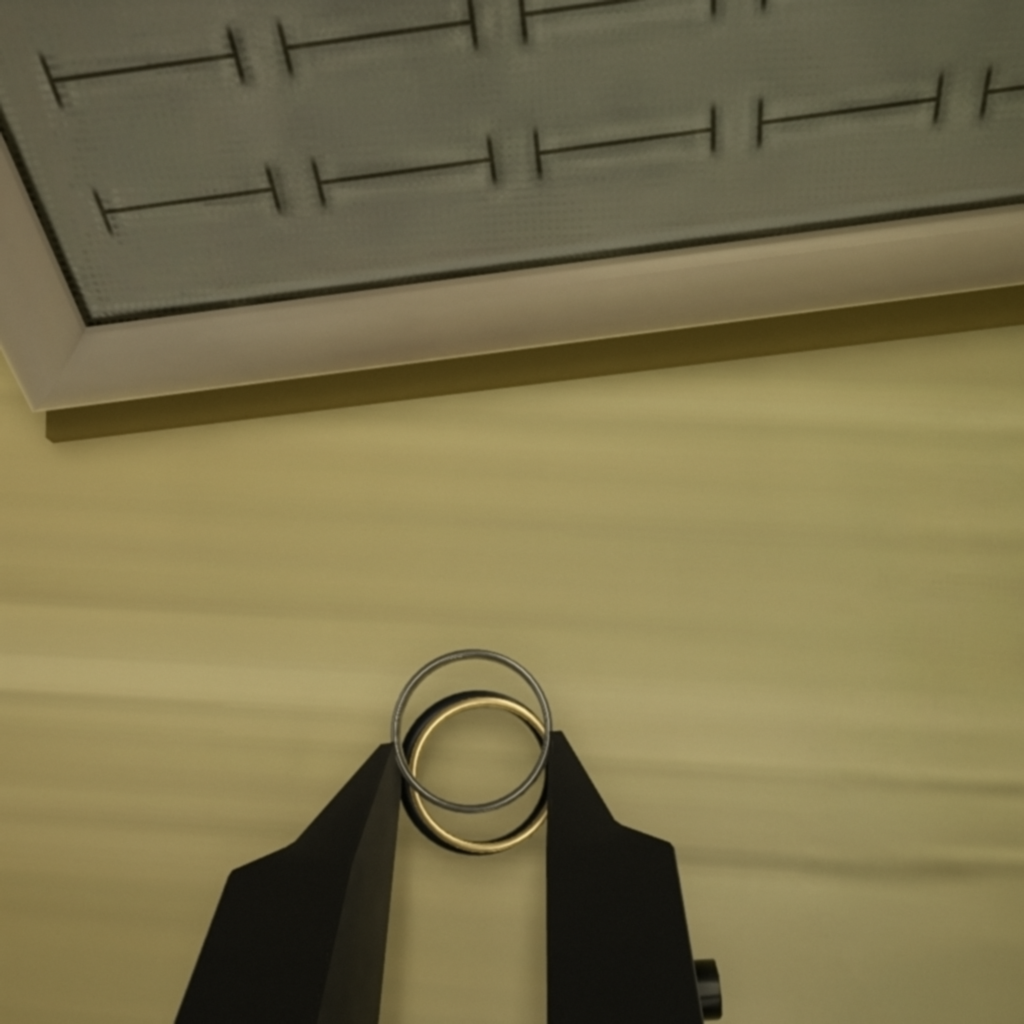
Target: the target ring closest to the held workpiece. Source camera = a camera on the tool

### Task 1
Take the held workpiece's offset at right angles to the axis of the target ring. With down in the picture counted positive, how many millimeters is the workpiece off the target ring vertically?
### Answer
-4.4 mm
